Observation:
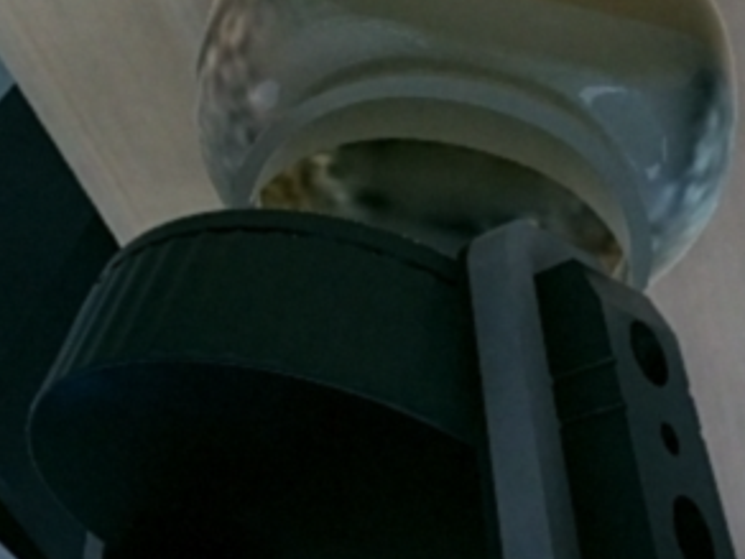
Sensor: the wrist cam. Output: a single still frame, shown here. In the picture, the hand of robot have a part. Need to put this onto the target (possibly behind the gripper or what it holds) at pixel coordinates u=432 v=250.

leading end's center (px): (323, 376)
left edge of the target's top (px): (229, 206)
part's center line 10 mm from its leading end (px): (304, 446)
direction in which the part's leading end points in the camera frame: [0.21, -0.62, 0.76]
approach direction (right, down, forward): [0.19, -0.55, 0.81]
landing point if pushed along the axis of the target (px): (353, 255)
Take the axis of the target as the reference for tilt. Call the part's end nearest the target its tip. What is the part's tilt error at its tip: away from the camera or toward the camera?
The tip is off by 5° toward the camera.
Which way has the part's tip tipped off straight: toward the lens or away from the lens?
Toward the lens, by 5°.
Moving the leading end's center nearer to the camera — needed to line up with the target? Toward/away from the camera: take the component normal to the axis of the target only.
yes
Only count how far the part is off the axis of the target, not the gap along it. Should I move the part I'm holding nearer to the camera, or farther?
I should move it nearer.
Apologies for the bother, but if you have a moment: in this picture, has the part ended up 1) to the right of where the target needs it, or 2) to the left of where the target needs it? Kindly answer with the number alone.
2
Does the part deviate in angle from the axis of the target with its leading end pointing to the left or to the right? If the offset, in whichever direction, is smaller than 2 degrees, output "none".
none
